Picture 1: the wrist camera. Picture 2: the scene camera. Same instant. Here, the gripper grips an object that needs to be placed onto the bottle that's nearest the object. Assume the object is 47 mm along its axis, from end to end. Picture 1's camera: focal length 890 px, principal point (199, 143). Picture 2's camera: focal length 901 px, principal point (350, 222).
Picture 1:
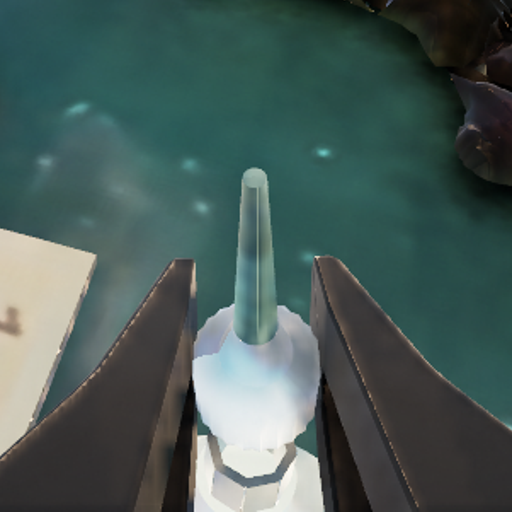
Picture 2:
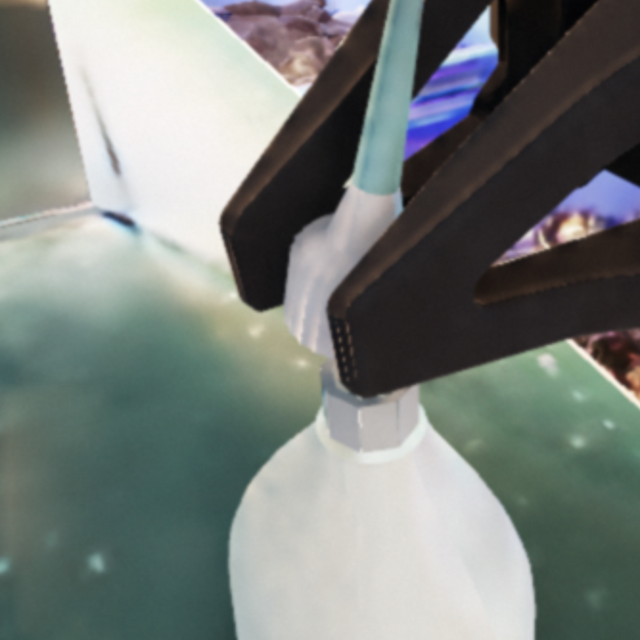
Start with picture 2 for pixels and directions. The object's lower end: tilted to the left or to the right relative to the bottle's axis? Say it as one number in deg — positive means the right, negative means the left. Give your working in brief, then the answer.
Lower end at (352, 321)
30 mm back along its center line: (393, 82)
If it were straight, that would be at (340, 82)
The difference has a component of 53.1 px to the right
At about 10.04 px/mm, that's 53.1 / 10.04 = 5.3 mm
Its rear end leans asin(5.3 / 30) = 10° that way, so its lower end points to the left
Answer: -10
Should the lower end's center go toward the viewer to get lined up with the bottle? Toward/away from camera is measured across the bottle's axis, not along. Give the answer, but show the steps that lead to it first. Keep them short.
Picture 2: lower end at (352, 321), bottle at (369, 372)
Picture 1: lower end at (256, 390), bottle at (251, 444)
Let g be the gap along the axis, d the offset away from picture 2's camera, and s the offset to the right in picture 2
s ≈ -1.7 mm
In picture 2 it looks 6.0 mm out along the axis: 0.75 g + 0.66 d + 0.01 s = 6.0
In picture 1 it looks -0.7 mm across the axis (right is positive): 0.87 d - 0.49 s = -0.7
Solving: g = 9.6 mm, d = -1.8 mm
Answer: No
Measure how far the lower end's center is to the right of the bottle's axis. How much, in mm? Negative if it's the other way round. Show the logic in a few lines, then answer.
Lower end at (352, 321), bottle at (369, 372)
Gap along the axis ≈ 9.6 mm
Pushed straight on, it lands at (355, 382)
Its miss has a component of 14.0 px to the left
Scale that way ≈ 8.11 px/mm
Offset = 14.0 / 8.11 = 1.7 mm
Answer: -1.7
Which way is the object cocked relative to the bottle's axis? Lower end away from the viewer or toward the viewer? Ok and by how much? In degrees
1 deg toward
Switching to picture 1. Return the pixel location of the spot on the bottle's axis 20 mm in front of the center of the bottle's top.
(266, 361)
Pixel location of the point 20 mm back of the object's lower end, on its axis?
(255, 318)
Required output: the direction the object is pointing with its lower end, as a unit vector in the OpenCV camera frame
[0.05, 0.62, 0.78]
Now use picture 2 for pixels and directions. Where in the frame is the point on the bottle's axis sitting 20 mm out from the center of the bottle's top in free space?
(363, 237)
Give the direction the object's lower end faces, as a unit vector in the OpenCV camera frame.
[-0.13, 0.85, 0.51]
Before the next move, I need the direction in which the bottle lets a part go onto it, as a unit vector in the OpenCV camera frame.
[0.04, 0.85, 0.53]
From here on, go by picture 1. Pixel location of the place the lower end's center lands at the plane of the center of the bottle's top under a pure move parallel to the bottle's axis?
(249, 428)
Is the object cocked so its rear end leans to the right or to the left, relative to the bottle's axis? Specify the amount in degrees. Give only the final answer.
4 deg left
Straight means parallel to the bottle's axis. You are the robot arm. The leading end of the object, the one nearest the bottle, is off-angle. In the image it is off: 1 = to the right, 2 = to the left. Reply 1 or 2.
1
